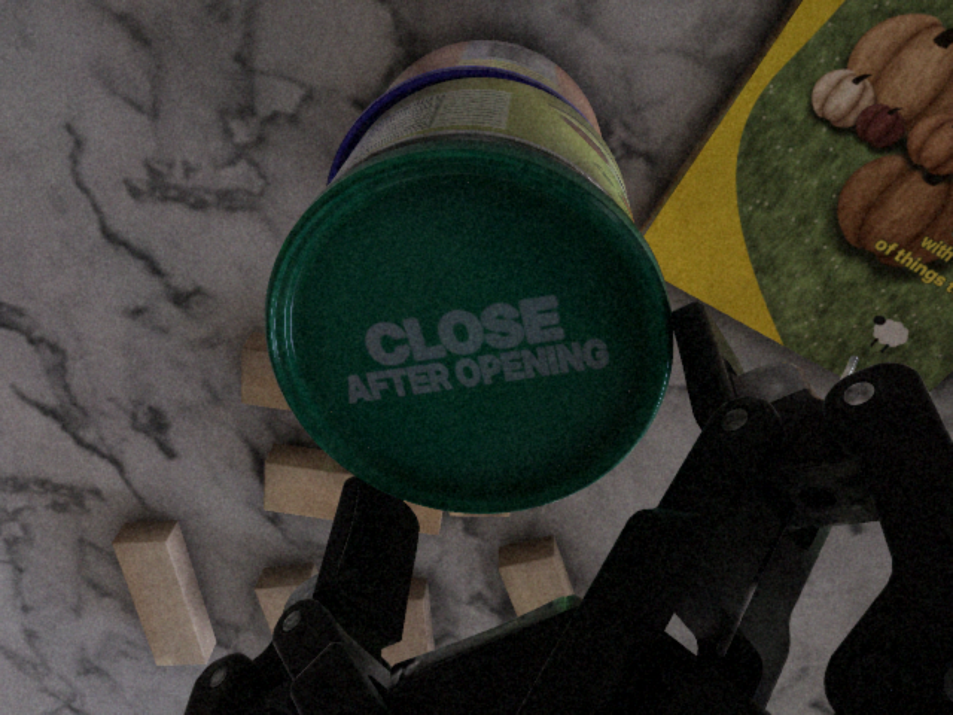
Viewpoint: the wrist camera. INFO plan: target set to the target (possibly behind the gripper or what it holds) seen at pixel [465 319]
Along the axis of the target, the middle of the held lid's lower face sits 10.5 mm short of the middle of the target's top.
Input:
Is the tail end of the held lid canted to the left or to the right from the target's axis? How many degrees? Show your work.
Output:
Leading end at (467, 338)
10 mm back along its center line: (461, 360)
If it were straight, that would be at (464, 359)
The difference has a component of 2.6 px to the left
At about 4.82 px/mm, that's 2.6 / 4.82 = 0.5 mm
Its tail end leans asin(0.5 / 10) = 3° that way, so its leading end points to the right
=> 3 degrees left
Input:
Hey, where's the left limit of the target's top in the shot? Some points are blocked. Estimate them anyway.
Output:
(280, 289)
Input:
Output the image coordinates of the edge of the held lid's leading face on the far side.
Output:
(442, 493)
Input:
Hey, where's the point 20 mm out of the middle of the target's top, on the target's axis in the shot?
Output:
(458, 360)
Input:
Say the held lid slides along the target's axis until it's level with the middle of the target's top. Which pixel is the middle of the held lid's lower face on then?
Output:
(471, 317)
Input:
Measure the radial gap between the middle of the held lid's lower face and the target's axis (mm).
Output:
1.3
